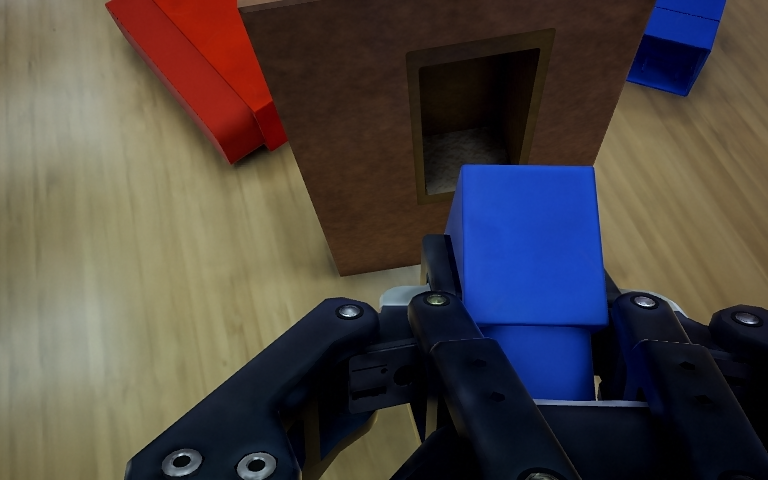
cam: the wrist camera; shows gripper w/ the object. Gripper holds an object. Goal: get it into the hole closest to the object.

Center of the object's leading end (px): [504, 212]
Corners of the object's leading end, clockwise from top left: [461, 163], [595, 165], [534, 247], [441, 245]
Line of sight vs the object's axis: 69°
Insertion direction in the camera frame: [-0.13, -0.87, 0.47]
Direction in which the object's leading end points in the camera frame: [0.02, -0.95, 0.32]
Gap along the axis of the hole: 30 mm
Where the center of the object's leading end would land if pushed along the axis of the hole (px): [482, 129]
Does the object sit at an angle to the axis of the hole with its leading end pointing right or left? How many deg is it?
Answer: Right, 11°
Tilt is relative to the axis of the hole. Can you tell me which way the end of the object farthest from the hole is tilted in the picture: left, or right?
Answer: Left
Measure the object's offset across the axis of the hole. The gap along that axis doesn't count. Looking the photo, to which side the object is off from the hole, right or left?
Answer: Right
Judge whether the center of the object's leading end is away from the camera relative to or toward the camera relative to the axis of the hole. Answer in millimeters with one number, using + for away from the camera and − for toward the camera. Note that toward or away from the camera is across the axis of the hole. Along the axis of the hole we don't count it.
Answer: 0
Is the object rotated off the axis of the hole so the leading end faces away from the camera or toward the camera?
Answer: Toward
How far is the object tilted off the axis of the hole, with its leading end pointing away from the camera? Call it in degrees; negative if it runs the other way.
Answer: -7
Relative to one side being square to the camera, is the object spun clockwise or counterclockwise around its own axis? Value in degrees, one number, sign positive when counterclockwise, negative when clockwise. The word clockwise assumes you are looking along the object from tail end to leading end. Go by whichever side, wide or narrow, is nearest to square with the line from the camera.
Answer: -11
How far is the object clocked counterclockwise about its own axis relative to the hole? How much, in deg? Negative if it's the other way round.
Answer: -4
